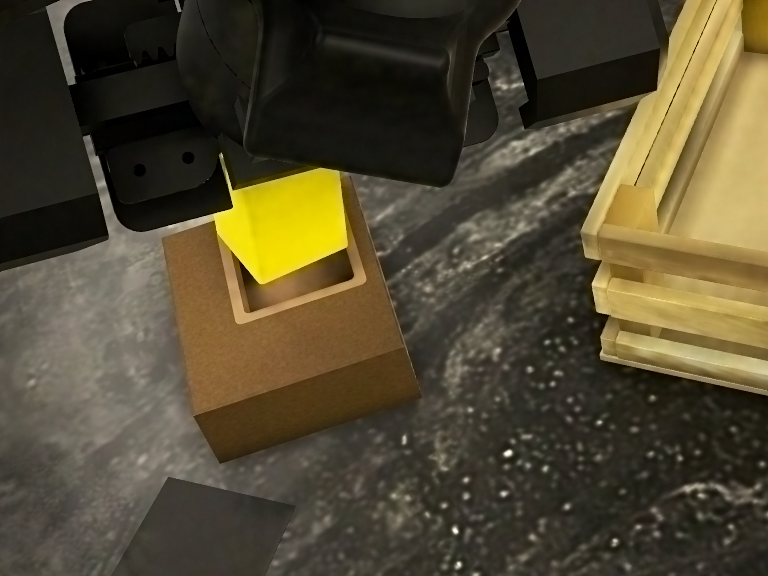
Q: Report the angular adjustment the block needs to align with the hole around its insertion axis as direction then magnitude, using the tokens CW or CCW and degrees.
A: CW 19
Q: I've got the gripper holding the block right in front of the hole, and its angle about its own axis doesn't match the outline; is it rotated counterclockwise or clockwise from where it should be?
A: It's rotated 19° counterclockwise from where it should be.
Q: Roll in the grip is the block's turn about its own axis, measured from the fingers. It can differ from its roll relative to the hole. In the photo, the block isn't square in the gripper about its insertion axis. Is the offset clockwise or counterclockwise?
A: Counterclockwise
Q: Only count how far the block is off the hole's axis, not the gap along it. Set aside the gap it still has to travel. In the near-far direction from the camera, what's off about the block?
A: It's too far from the camera.
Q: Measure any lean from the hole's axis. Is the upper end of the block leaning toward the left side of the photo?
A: No
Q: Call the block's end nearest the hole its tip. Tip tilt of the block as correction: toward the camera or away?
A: As correction, the tip should be tilted 4° away from the camera.
